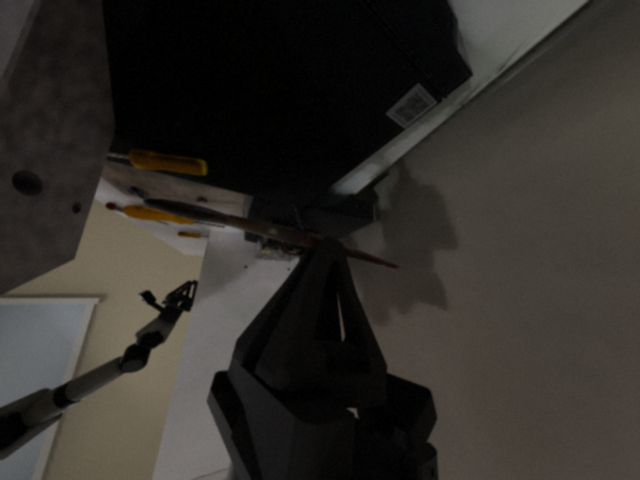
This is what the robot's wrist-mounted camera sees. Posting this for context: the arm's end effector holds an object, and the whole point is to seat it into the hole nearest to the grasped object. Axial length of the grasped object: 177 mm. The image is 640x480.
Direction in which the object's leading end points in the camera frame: [-0.78, -0.22, -0.59]
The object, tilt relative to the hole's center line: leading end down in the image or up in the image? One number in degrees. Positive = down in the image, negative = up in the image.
0
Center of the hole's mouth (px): [29, 184]
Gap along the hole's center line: 23.2 mm
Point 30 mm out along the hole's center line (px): [164, 214]
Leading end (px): [143, 200]
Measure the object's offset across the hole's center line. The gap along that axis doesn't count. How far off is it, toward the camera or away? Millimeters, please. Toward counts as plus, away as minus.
-2.7 mm
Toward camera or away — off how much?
2.7 mm away from the camera.
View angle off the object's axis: 82°
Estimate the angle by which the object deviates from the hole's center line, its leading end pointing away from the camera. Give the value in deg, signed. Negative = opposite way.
9
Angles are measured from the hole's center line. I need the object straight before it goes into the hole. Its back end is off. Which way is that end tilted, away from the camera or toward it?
Toward the camera.
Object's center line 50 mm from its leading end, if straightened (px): [261, 231]
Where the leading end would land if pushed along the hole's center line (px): [36, 173]
